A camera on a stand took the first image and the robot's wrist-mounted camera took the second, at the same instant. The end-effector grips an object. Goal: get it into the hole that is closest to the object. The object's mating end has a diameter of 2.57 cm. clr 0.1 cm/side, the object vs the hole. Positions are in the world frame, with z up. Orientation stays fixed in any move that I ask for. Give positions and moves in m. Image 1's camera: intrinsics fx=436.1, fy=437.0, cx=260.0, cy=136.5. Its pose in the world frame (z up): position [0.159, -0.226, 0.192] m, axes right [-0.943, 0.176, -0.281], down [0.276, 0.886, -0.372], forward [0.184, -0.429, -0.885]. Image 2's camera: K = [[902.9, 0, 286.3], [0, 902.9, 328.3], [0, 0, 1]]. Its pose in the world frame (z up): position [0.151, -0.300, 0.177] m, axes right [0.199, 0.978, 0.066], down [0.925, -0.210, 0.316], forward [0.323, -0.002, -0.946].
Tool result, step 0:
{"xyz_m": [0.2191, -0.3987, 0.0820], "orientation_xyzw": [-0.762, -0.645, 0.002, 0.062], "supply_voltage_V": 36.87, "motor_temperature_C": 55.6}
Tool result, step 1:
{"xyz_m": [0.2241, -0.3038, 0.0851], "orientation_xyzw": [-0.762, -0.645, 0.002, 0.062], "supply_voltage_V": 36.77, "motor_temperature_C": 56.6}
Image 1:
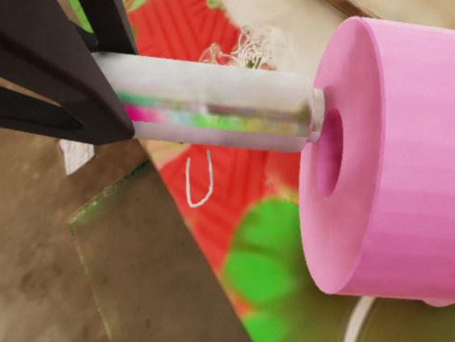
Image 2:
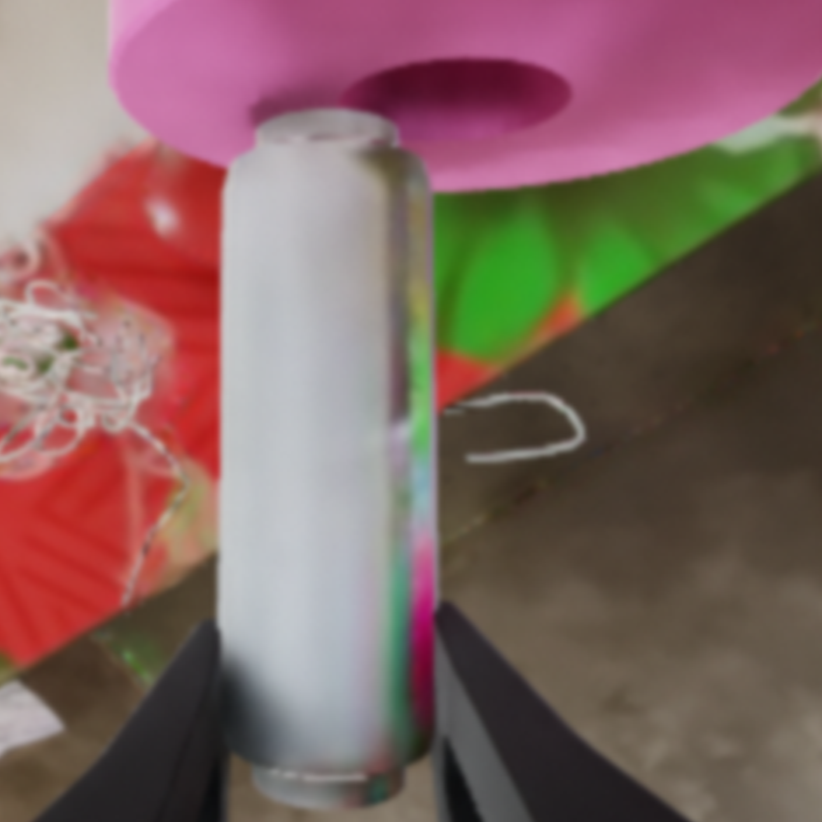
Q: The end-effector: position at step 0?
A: [0.2191, -0.3987, 0.0820]
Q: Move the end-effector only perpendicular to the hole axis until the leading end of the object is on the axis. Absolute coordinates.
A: [0.2254, -0.2893, 0.0899]
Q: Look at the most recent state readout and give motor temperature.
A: 56.6 C
